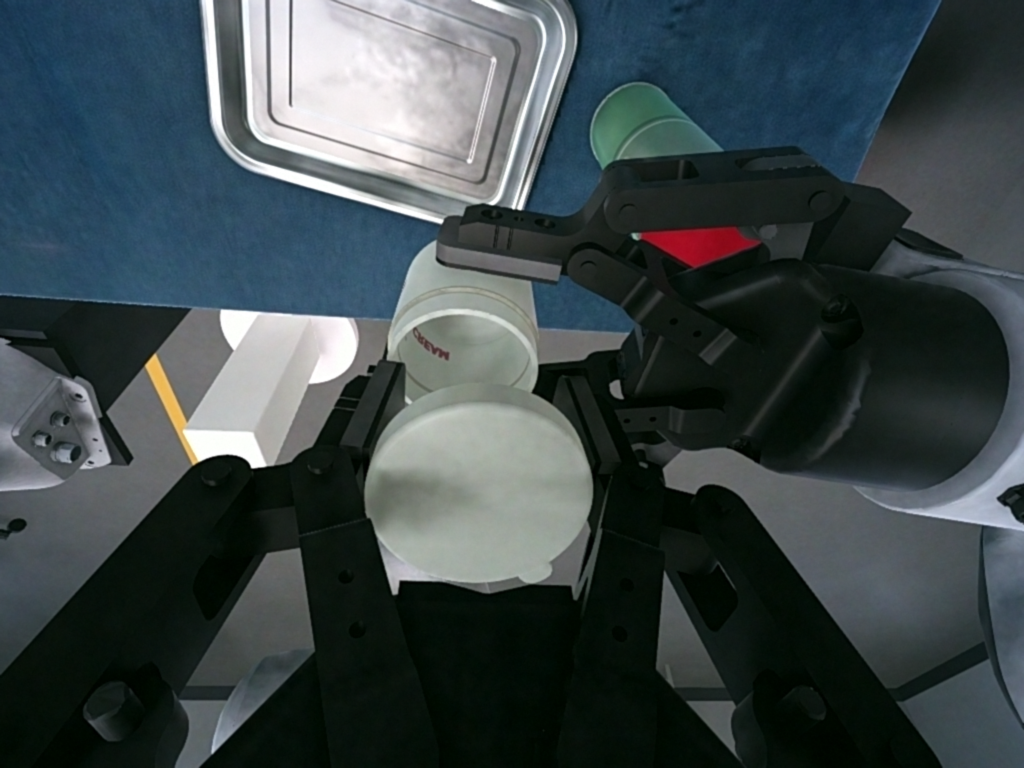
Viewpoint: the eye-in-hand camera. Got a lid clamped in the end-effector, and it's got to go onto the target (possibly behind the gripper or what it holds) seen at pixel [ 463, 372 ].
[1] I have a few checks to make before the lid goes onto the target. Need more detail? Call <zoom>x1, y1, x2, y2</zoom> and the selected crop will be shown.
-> <zoom>270, 250, 620, 600</zoom>
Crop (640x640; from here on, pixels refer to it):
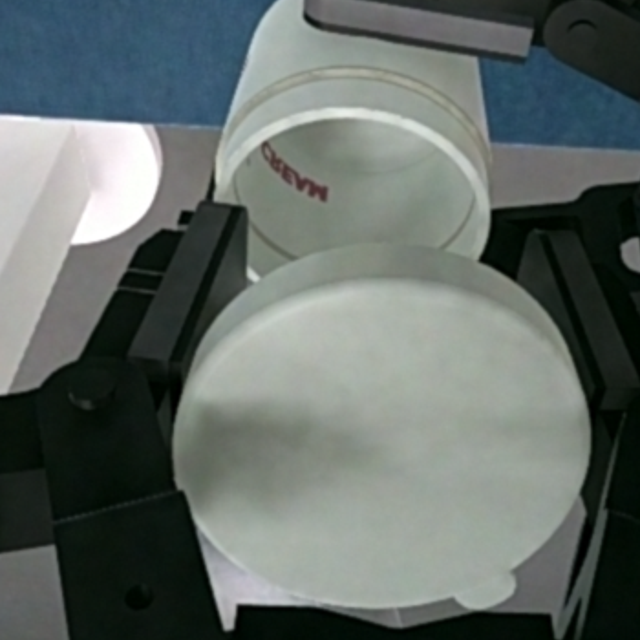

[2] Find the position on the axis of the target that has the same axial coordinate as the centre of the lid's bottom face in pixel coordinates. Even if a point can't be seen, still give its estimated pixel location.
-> (338, 400)

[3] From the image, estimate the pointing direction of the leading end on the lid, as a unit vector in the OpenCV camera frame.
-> [-0.07, -0.46, 0.89]

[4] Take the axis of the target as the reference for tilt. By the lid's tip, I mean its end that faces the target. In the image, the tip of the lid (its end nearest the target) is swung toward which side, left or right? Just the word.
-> left

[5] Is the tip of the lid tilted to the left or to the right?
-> The tip is tilted to the left.

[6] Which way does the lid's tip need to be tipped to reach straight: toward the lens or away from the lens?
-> Toward the lens, by 15°.

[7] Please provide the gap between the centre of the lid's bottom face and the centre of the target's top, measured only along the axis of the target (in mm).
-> 36.2

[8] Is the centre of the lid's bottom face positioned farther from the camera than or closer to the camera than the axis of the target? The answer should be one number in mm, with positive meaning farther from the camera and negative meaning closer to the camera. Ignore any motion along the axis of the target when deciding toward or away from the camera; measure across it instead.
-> 2.6

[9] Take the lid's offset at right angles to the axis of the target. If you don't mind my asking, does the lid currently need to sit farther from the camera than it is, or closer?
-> closer

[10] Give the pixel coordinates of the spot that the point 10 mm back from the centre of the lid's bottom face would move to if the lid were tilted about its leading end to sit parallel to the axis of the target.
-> (382, 476)

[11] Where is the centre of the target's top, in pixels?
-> (352, 224)

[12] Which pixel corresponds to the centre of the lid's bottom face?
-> (384, 413)

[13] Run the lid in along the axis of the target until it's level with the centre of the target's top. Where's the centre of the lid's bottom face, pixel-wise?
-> (390, 238)
